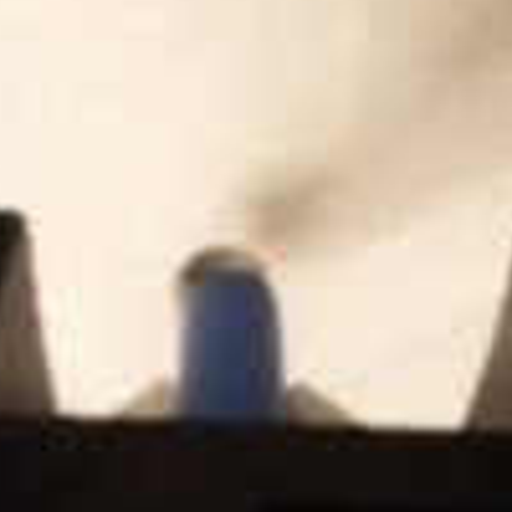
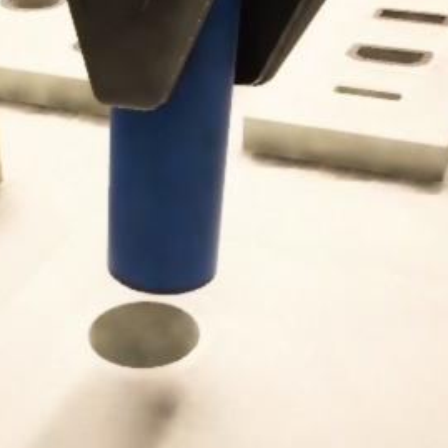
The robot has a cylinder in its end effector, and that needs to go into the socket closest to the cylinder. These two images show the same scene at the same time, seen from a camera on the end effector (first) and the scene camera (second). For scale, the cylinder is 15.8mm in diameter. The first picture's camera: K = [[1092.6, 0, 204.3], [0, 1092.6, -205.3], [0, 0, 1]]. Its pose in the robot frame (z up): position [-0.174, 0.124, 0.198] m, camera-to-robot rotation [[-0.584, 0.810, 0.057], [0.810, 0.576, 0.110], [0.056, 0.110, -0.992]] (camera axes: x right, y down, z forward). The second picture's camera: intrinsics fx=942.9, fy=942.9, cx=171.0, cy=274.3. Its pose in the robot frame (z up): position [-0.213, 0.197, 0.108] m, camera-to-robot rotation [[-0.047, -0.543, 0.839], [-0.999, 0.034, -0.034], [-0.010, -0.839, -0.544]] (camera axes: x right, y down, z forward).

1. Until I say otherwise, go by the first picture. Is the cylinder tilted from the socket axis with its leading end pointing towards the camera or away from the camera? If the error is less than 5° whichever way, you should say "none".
none

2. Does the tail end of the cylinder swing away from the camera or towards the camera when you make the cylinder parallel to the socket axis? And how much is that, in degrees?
1° away

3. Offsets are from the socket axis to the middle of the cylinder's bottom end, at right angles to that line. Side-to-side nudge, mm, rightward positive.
-0.7 mm

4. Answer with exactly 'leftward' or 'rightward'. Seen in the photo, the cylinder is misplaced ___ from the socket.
rightward

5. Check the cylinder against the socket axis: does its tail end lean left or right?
Left

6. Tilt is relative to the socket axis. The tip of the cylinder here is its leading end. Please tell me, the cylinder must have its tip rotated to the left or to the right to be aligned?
To the left.

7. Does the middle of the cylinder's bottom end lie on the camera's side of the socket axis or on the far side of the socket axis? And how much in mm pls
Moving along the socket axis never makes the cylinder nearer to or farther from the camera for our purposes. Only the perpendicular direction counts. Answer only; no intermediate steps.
4.9 mm to the camera's side

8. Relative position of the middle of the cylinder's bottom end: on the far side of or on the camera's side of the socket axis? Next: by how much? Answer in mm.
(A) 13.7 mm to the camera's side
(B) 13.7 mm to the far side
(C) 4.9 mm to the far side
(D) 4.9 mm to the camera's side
D
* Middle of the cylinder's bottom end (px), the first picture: (230, 314)
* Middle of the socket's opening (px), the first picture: (223, 293)
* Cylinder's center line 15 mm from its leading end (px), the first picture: (230, 374)
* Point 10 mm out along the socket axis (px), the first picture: (228, 327)
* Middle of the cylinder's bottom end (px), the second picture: (161, 268)
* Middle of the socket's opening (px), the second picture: (144, 332)
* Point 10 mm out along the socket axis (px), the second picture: (142, 278)
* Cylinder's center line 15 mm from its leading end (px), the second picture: (167, 172)
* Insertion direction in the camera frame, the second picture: [0.01, 0.84, 0.54]
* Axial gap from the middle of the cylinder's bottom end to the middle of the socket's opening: 14.3 mm
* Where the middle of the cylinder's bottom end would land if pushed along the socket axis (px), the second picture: (163, 347)
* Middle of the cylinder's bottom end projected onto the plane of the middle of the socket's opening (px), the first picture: (224, 266)
